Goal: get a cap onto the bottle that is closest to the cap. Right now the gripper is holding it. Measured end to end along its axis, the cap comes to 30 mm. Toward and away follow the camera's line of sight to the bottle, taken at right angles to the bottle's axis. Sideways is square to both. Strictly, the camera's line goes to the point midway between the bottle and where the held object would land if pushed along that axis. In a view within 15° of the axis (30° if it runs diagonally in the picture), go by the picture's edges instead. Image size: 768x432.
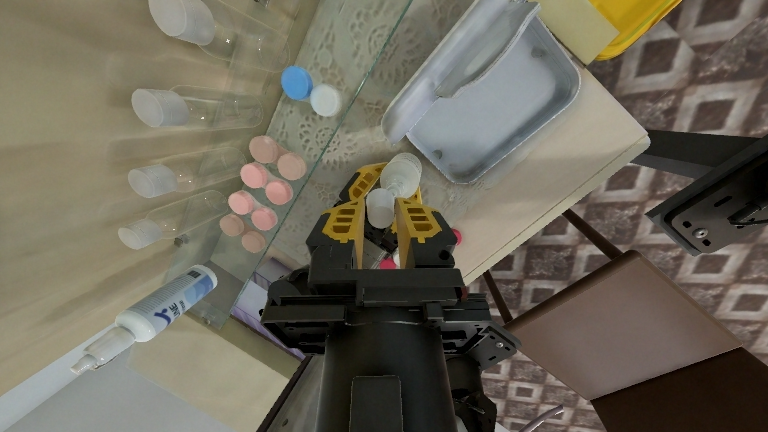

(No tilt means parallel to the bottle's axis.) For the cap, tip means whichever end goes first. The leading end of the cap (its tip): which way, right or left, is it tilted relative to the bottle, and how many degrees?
Left, 13°
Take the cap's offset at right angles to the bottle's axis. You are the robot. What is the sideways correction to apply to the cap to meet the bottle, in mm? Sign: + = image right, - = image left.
+7 mm
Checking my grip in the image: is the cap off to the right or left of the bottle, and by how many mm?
Left, 7 mm
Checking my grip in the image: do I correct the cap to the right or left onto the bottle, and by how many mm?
Right, 7 mm
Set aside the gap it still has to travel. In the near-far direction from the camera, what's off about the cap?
It's too far from the camera.
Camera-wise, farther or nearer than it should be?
Farther
